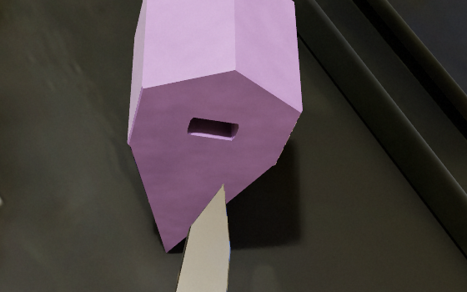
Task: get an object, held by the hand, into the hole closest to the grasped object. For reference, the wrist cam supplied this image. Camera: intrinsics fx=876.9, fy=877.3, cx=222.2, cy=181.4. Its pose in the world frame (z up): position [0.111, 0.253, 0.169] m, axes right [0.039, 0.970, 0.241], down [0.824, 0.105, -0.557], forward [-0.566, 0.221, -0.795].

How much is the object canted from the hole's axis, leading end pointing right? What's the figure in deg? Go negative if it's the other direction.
12
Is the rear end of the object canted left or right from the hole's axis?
left
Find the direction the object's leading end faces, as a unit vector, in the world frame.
[-0.97, 0.23, 0.04]
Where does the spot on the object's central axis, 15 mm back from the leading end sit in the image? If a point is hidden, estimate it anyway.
[208, 243]
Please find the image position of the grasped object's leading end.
[222, 186]
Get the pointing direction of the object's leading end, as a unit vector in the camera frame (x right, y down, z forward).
[0.20, -0.80, 0.57]
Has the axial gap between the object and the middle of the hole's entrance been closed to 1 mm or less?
no
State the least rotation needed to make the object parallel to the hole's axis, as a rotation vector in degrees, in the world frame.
[0, -2, 12]
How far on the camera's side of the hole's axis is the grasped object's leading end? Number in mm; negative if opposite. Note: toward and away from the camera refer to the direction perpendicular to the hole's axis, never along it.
3.2
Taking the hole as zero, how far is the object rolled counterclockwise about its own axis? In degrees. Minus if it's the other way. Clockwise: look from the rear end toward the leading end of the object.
2
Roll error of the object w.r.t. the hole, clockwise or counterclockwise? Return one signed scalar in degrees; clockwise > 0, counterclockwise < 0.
-2
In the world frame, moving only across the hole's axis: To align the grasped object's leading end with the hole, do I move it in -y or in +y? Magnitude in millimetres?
-y, 1.3 mm
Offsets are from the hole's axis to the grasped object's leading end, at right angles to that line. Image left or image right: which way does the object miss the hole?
Image right
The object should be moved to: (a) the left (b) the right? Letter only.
a
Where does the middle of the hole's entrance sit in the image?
[212, 129]
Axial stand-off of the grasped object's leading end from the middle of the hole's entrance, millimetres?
18.5 mm
